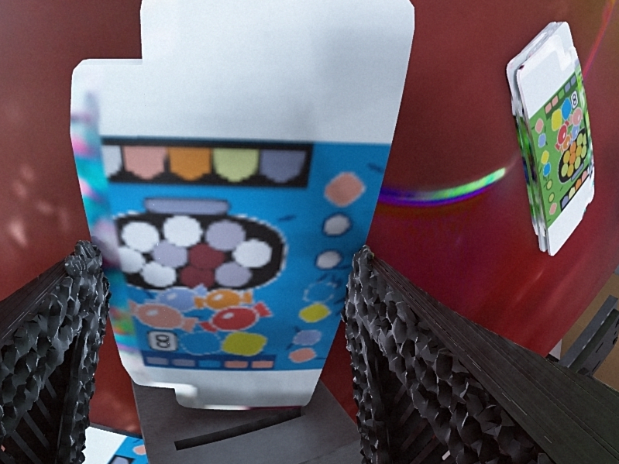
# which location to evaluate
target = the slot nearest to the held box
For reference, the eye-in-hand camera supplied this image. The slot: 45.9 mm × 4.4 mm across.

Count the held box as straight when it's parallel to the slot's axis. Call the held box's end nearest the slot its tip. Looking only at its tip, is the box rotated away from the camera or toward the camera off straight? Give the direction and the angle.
Away from the camera, 17°
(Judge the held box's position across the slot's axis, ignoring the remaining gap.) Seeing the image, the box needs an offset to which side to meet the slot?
The left
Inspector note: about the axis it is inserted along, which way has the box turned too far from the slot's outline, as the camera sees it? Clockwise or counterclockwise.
clockwise
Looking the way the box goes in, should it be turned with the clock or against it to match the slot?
Against it
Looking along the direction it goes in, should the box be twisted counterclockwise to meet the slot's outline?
Yes.
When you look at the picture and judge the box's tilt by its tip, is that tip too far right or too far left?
The tip is too far left.
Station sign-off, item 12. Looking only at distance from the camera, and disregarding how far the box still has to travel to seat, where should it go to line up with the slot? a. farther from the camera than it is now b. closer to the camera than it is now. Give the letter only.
b
